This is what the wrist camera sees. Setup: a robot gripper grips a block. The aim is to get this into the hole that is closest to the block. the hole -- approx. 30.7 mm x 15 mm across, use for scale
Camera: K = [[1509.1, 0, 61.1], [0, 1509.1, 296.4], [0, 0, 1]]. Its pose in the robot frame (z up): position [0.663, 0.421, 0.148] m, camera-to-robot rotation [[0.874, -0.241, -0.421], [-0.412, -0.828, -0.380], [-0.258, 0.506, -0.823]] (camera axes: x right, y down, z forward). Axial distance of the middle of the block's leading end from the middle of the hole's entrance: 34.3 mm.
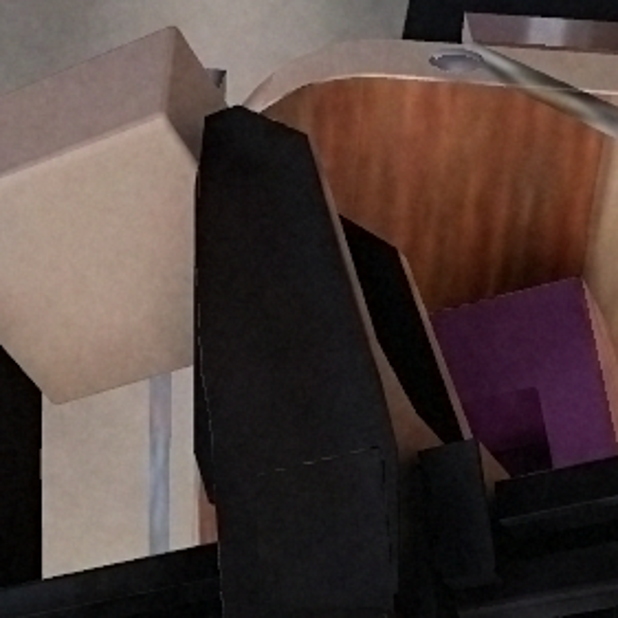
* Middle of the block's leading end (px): (182, 323)
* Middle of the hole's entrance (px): (416, 473)
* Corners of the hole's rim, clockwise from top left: (287, 441), (537, 385), (561, 510), (300, 558)
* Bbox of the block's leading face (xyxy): [54, 234, 314, 410]
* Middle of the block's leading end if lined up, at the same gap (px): (313, 370)
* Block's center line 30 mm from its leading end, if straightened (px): (42, 198)
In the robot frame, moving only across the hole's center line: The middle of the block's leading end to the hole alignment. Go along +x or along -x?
+x
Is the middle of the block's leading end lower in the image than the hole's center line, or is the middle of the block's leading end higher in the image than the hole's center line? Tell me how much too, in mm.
Higher, 8 mm
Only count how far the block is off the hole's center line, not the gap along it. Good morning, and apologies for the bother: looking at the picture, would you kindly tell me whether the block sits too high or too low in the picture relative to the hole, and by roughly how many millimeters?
Too high, by 8 mm
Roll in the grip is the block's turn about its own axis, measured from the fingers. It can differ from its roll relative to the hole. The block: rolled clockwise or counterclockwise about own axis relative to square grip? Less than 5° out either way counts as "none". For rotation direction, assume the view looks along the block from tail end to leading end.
none
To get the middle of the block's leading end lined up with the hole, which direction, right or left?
Right
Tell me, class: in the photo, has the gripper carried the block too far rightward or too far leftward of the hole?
It has carried it too far leftward.
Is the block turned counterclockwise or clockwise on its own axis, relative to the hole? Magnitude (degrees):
0°
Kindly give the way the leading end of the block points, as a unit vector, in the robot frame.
[0.06, -0.95, -0.30]
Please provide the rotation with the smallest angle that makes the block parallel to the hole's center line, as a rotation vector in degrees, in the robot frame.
[18, 2, -3]
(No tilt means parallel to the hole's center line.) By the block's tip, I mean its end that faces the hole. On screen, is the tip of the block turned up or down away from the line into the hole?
down
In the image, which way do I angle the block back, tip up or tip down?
Tip up
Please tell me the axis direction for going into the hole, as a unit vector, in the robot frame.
[0.00, -0.82, -0.57]
